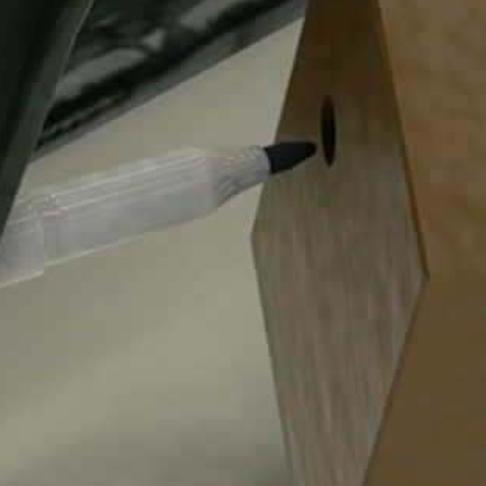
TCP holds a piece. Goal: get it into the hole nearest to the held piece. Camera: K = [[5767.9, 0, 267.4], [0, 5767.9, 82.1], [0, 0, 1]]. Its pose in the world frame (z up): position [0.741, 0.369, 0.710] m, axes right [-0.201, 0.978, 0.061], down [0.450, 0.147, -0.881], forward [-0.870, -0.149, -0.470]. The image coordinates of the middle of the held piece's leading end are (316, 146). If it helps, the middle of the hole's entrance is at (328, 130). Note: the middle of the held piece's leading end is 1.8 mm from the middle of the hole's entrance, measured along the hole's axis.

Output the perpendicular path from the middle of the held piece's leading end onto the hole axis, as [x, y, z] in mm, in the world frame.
[-2.1, -0.9, 0.8]
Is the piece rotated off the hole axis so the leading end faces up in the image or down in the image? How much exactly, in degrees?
13.0 degrees up
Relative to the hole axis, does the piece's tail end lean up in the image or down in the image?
Down
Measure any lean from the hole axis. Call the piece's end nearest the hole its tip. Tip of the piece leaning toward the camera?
No
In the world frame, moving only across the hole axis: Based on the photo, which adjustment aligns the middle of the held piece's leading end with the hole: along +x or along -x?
-x
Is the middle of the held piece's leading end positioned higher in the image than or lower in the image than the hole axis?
Lower
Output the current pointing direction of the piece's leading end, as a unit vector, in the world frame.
[-0.62, 0.78, 0.10]
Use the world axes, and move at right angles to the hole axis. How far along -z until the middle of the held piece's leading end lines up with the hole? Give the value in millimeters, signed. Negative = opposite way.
-0.8
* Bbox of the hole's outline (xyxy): [320, 93, 336, 167]
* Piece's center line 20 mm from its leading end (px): (156, 193)
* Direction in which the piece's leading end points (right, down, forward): [0.89, -0.26, 0.38]
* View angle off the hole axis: 78.2 degrees
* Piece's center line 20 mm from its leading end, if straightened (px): (141, 153)
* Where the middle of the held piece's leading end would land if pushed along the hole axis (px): (331, 146)
